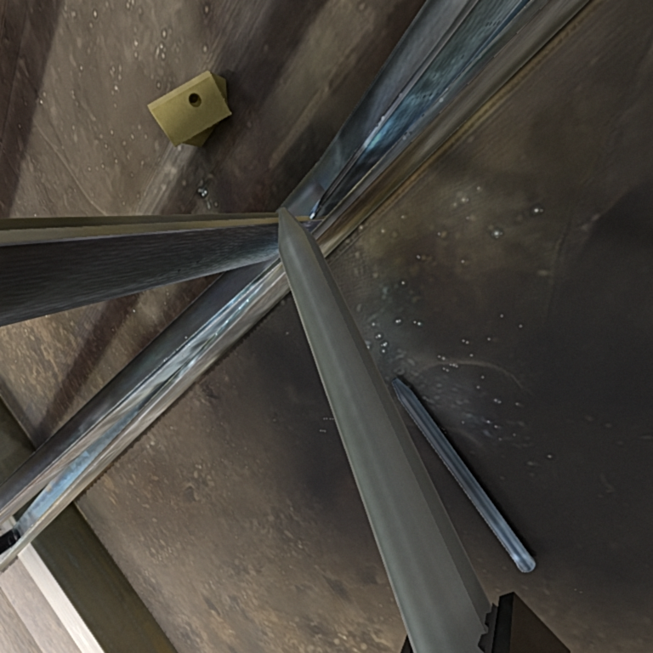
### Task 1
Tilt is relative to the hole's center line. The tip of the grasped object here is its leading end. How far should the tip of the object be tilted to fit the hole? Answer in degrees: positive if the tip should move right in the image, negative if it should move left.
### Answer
-9°
